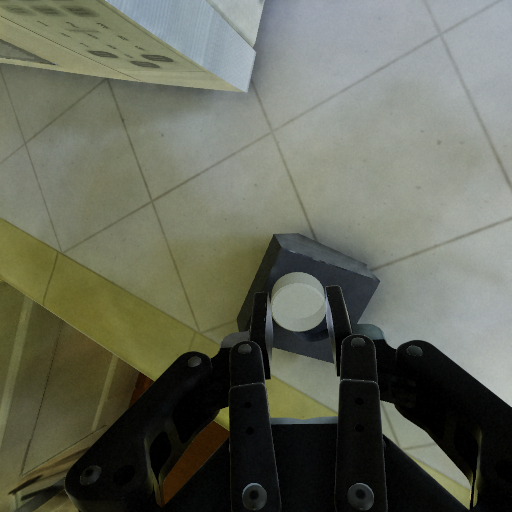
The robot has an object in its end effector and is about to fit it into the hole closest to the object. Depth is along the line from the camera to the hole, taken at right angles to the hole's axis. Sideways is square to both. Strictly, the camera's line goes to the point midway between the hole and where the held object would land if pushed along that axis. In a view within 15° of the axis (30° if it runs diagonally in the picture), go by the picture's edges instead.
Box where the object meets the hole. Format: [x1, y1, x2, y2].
[160, 220, 360, 420]
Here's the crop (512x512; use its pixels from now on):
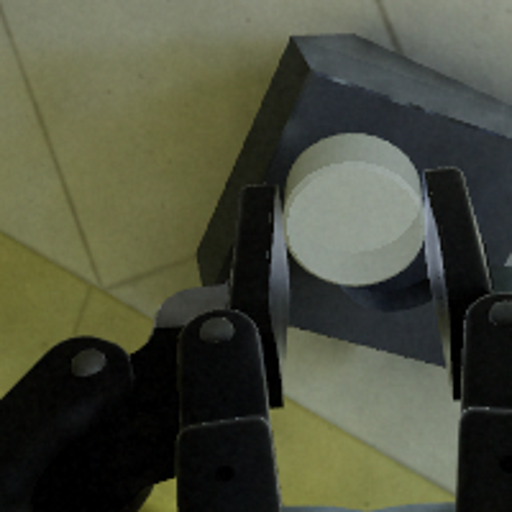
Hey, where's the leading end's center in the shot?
[352, 194]
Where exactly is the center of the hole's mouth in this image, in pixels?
[401, 252]
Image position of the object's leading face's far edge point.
[380, 247]
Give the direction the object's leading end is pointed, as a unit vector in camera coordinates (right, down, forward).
[0.09, -0.39, 0.92]
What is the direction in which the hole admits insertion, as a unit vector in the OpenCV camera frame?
[-0.14, -0.37, 0.92]
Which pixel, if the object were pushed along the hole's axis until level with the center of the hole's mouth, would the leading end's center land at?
[345, 180]
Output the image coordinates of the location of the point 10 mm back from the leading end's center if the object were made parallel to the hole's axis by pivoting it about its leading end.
[365, 219]
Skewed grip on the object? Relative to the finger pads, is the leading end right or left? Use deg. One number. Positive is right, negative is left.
0
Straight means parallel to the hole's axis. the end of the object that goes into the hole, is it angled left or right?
right
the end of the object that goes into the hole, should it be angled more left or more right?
left
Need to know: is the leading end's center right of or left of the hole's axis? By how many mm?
3.1 mm left
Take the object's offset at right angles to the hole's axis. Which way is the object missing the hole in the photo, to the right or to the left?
It's missing it to the left.
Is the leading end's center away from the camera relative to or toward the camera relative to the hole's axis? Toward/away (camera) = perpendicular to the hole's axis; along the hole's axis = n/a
toward
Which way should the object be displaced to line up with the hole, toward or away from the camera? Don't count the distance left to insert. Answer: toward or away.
away
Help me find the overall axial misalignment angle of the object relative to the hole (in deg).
13
